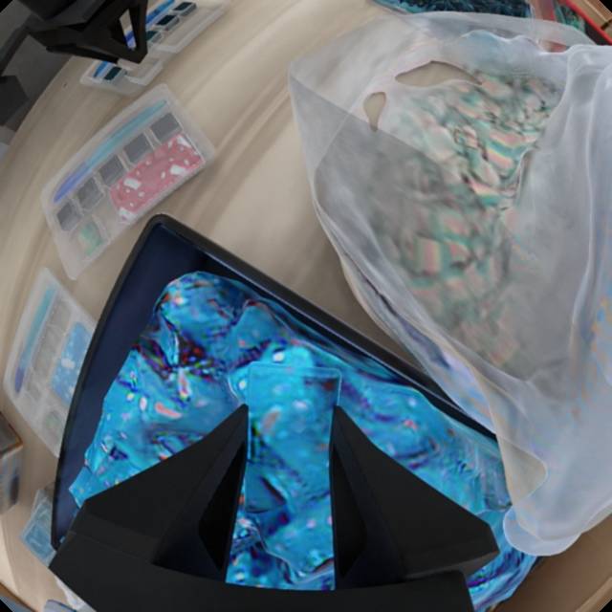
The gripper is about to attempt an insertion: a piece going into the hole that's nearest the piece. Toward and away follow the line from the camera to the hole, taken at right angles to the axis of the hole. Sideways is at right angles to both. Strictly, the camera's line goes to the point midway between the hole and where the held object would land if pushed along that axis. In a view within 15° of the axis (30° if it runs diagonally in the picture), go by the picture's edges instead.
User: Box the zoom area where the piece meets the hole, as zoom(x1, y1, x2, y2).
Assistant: zoom(90, 10, 190, 110)
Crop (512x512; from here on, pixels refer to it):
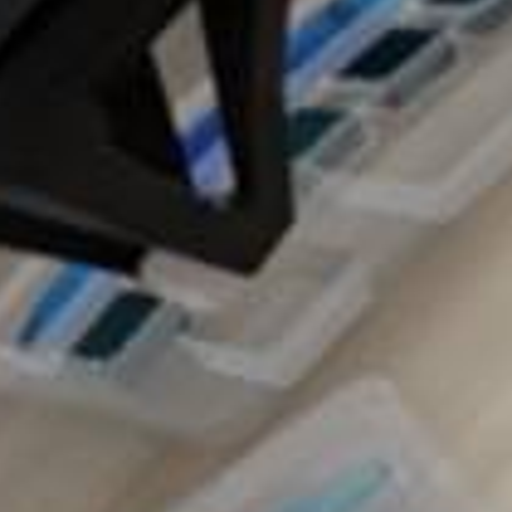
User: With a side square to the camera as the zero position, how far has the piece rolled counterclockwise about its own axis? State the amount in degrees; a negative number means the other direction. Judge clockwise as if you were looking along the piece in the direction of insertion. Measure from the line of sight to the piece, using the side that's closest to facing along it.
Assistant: +21
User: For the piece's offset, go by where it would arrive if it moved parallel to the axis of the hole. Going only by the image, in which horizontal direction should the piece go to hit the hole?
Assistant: Rightward
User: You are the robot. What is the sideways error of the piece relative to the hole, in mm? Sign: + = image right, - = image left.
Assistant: -4.0 mm
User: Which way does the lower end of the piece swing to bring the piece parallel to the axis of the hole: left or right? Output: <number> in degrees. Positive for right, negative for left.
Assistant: 0
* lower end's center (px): (222, 271)
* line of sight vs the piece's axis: 56°
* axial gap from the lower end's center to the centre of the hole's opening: 10.7 mm
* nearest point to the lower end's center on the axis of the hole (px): (240, 257)
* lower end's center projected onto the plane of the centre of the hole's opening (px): (246, 305)
